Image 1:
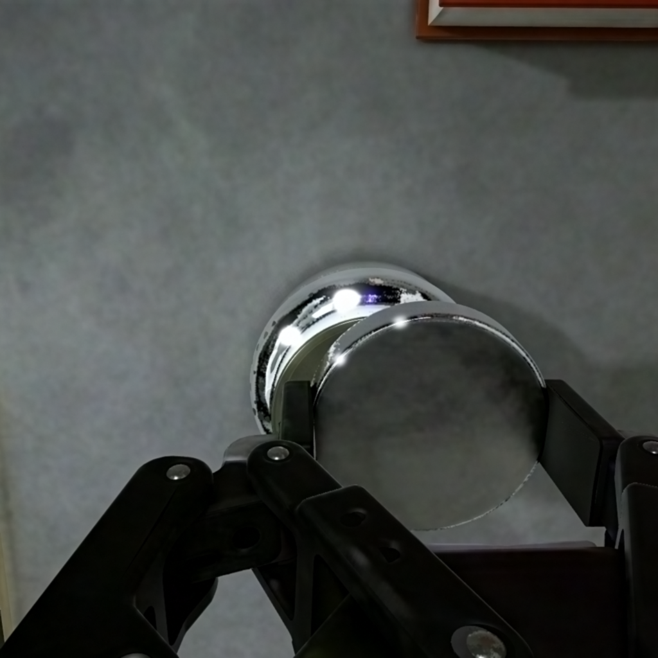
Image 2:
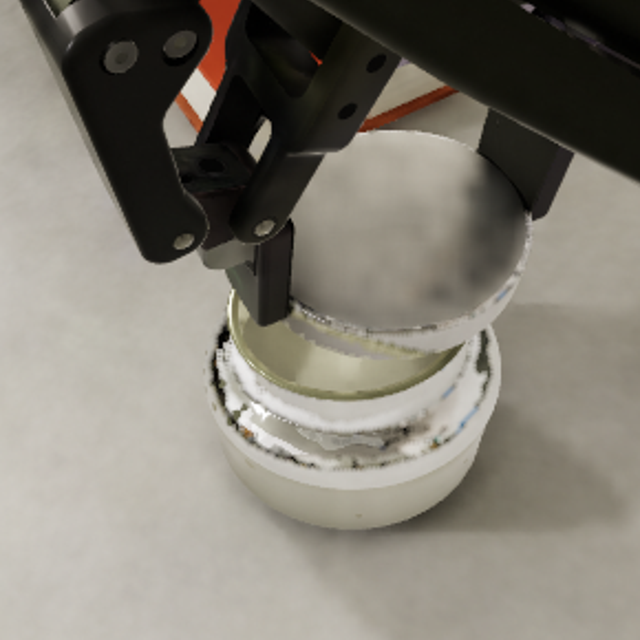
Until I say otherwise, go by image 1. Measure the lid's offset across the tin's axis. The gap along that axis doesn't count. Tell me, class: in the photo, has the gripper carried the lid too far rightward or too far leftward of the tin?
It has carried it too far rightward.
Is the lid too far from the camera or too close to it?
Too close to the camera, by 1.1 mm.
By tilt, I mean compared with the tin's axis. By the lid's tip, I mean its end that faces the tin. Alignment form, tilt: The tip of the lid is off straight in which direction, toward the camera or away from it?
The tip is off straight by 6° toward the camera.
